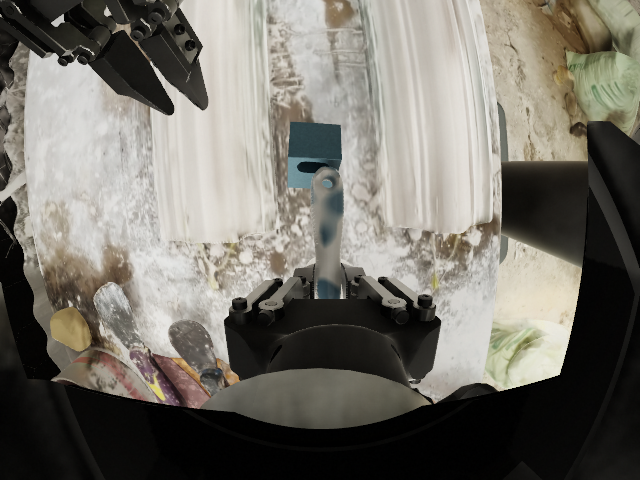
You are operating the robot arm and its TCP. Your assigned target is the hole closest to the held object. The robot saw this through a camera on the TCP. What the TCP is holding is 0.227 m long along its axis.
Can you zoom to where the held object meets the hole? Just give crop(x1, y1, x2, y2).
crop(230, 120, 410, 300)
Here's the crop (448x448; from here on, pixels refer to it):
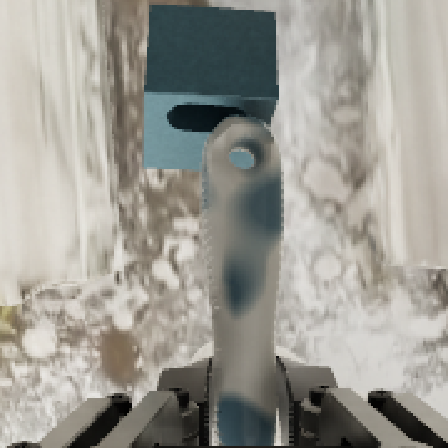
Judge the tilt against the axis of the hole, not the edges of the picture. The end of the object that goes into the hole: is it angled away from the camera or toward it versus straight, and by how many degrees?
Toward the camera, 8°
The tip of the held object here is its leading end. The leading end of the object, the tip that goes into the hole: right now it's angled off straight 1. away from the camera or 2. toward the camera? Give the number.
2
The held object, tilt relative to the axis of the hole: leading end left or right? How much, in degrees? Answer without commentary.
Left, 1°
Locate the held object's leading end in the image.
(241, 118)
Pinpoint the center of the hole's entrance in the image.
(207, 118)
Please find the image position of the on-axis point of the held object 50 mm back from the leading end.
(245, 271)
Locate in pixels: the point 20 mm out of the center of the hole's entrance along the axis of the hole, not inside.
(206, 172)
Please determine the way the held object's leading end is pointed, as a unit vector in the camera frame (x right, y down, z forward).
[-0.02, -0.98, 0.20]
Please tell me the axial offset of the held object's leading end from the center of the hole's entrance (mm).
2 mm
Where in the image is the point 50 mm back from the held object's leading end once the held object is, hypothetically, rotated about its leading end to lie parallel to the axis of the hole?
(242, 264)
